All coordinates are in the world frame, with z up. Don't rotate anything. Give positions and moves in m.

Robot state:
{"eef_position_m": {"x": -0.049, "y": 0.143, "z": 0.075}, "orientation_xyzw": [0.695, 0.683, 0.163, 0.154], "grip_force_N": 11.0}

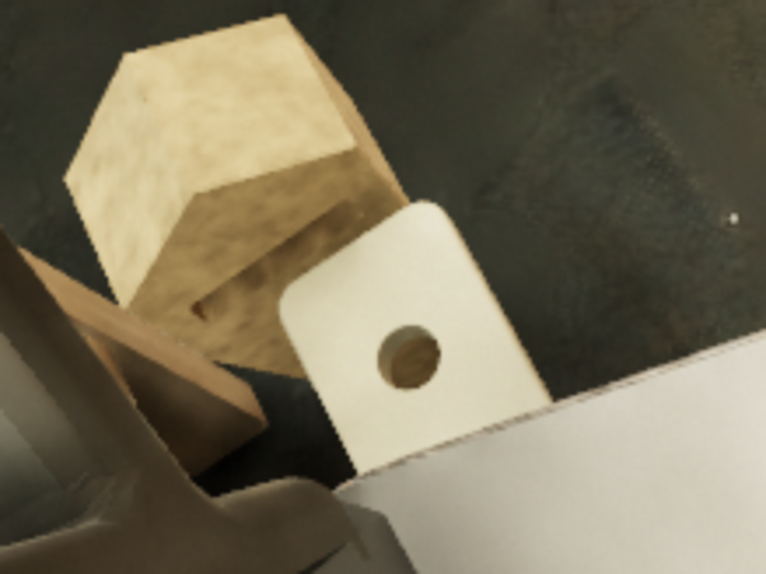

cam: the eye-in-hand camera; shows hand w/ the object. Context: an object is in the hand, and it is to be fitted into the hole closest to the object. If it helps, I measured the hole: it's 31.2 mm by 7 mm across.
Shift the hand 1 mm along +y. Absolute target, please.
{"x": -0.049, "y": 0.144, "z": 0.075}
